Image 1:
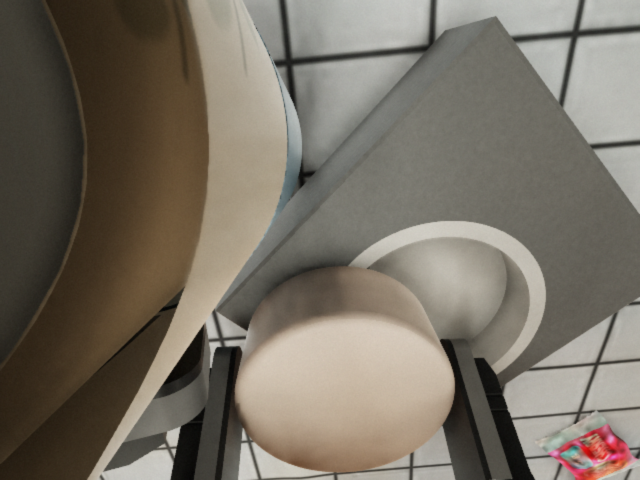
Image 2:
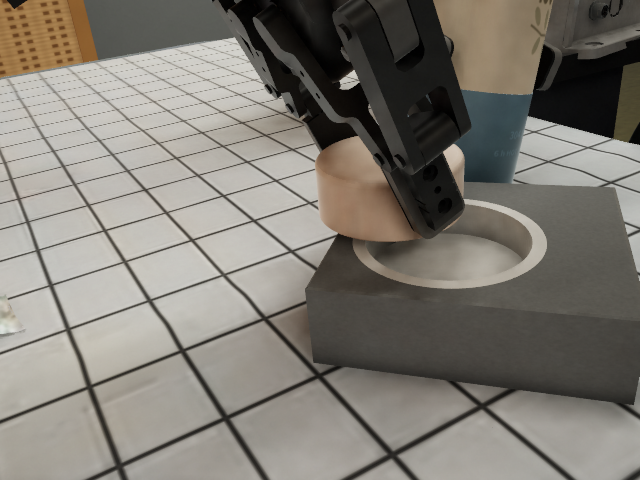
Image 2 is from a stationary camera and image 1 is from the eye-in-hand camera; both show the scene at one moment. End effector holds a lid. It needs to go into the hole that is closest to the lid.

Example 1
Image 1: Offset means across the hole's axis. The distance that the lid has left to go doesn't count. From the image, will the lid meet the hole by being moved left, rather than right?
No
